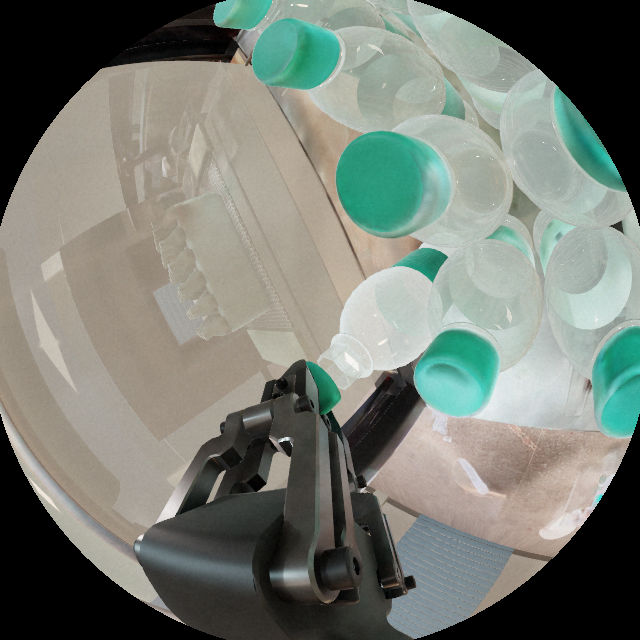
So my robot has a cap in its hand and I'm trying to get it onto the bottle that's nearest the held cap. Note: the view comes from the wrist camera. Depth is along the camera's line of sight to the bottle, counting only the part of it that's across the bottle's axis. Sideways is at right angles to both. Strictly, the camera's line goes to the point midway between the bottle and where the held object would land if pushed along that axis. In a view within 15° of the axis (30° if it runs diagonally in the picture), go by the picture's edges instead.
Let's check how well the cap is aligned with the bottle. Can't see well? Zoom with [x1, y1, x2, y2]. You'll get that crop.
[270, 320, 370, 420]
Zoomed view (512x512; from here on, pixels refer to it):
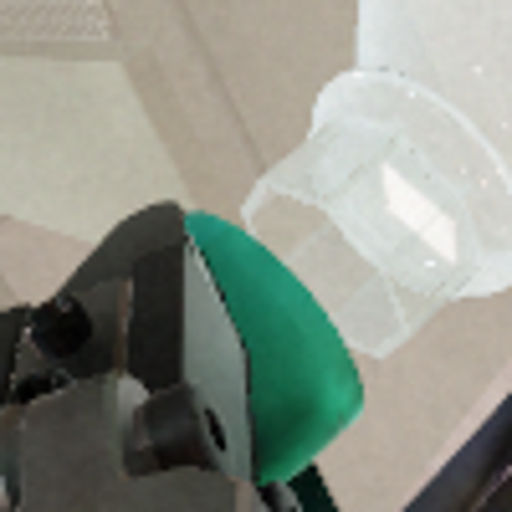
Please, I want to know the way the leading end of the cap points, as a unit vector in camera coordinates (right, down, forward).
[0.72, -0.49, 0.49]
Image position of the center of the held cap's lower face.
(268, 318)
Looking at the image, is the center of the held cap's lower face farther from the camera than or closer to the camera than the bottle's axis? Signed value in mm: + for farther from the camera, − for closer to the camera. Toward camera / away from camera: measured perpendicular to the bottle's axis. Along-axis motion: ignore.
7.4
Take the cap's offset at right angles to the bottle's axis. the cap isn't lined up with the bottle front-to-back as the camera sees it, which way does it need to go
forward, toward the camera
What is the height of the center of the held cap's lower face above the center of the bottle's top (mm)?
5.5 mm
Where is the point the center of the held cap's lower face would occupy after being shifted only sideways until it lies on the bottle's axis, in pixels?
(287, 301)
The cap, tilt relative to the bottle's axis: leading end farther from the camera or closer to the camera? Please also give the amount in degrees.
closer, 2°
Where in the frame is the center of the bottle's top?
(322, 271)
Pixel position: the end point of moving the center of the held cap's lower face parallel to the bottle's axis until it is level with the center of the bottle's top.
(301, 289)
